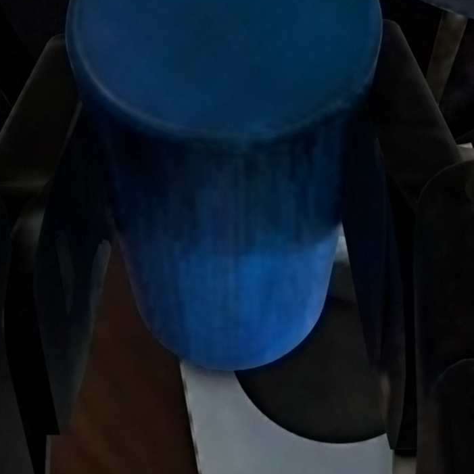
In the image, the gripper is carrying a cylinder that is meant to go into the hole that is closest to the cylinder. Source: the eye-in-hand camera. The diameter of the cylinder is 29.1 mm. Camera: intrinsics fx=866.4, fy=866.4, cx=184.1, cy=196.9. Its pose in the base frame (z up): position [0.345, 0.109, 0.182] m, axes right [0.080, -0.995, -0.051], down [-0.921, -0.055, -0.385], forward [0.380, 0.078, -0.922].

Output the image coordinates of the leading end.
x=229, y=279
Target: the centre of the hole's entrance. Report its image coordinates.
x=332, y=334
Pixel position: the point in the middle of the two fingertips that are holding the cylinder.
x=227, y=110
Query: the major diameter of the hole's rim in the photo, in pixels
218
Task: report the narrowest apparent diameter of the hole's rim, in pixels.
204
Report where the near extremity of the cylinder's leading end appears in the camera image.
x=208, y=370
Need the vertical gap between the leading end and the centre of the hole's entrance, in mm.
5.2
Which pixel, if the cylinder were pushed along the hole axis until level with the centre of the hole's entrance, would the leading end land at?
x=229, y=289
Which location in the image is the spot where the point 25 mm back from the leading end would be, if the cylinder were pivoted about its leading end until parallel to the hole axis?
x=228, y=219
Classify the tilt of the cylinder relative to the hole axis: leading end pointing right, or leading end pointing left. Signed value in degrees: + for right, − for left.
2
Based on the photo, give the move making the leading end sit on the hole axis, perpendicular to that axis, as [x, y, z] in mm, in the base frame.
[-6.0, -16.1, 0.0]
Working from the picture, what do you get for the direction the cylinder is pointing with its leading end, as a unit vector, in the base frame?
[-0.12, -0.02, -0.99]
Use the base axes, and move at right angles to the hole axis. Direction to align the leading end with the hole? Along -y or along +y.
-y
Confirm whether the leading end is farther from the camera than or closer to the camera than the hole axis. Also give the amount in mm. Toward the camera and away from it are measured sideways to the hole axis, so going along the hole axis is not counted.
3.6 mm farther
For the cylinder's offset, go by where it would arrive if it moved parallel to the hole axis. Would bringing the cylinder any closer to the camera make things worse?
No
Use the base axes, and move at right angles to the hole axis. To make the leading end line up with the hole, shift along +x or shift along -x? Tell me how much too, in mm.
6.0 mm -x
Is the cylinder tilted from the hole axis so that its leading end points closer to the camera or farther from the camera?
Closer
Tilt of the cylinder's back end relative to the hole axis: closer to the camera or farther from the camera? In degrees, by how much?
7° farther
